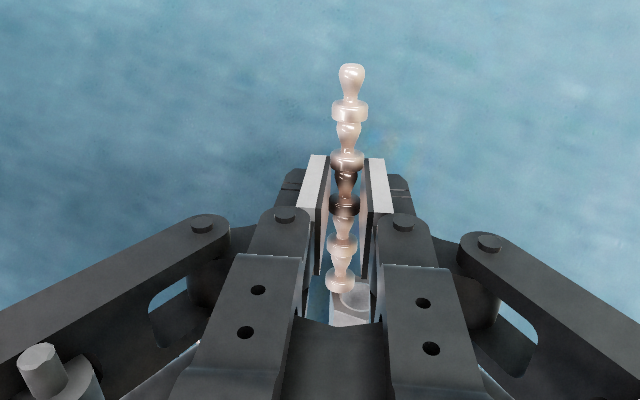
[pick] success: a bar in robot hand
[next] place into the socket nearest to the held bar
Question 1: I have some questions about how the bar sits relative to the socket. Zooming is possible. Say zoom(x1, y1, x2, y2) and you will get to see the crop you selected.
zoom(260, 220, 400, 360)
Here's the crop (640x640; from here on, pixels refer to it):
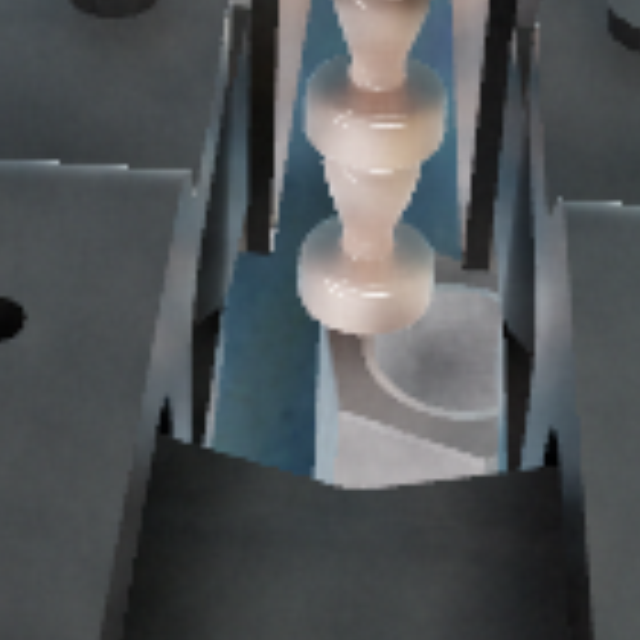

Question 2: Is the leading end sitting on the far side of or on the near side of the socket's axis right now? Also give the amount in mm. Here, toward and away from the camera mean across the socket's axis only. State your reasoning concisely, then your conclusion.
Leading end at (364, 295), socket at (457, 348)
Gap along the axis ≈ 1.2 mm
Pushed straight in, it lands at (363, 306)
Its miss has a component of 33.8 px to the far side
Scale that way ≈ 8.49 px/mm
Offset = 33.8 / 8.49 = 4.0 mm
Answer: 4.0 mm to the far side

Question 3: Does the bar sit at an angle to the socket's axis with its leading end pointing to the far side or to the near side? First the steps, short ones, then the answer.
Leading end at (364, 295)
20 mm back along its center line: (376, 91)
If it were straight, that would be at (375, 100)
The difference has a component of 9.1 px to the far side
At about 7.59 px/mm, that's 9.1 / 7.59 = 1.2 mm
Its back end leans asin(1.2 / 20) = 3° that way, so its leading end points to the near side
Answer: near side

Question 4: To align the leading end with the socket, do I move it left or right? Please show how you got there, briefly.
Leading end at (364, 295), socket at (457, 348)
Gap along the axis ≈ 1.2 mm
Pushed straight in, it lands at (363, 306)
Its miss has a component of 96.4 px left
Scale that way ≈ 12.21 px/mm
Offset = 96.4 / 12.21 = 7.9 mm
Answer: right
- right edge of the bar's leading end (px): (430, 301)
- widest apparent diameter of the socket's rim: 170 px
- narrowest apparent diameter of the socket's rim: 118 px
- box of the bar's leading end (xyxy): [298, 254, 430, 339]
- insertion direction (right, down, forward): [-0.02, 0.86, 0.50]
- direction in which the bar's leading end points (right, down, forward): [-0.02, 0.89, 0.45]
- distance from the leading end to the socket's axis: 8.8 mm
